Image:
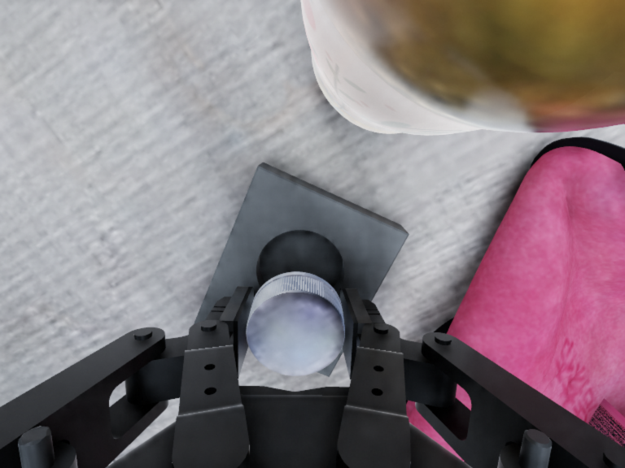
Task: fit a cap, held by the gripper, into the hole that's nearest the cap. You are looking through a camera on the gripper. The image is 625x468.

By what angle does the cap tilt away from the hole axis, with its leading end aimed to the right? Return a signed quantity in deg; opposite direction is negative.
-1

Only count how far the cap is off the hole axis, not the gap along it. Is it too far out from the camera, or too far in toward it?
Too far out from the camera, 14.2 mm.

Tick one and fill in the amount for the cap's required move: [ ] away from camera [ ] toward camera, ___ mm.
Toward camera, 14.2 mm
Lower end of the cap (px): (297, 312)
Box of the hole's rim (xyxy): [256, 230, 344, 311]
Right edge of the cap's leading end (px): (341, 316)
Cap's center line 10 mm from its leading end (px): (296, 325)
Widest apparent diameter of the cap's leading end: 91 px
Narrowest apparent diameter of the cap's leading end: 80 px
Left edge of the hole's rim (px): (256, 268)
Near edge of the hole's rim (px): (304, 230)
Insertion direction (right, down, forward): [0.00, -0.29, 0.96]
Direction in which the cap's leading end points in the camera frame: [-0.01, -0.30, 0.95]
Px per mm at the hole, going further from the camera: 2.0
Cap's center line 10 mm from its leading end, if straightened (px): (295, 325)
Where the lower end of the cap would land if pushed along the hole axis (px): (298, 299)
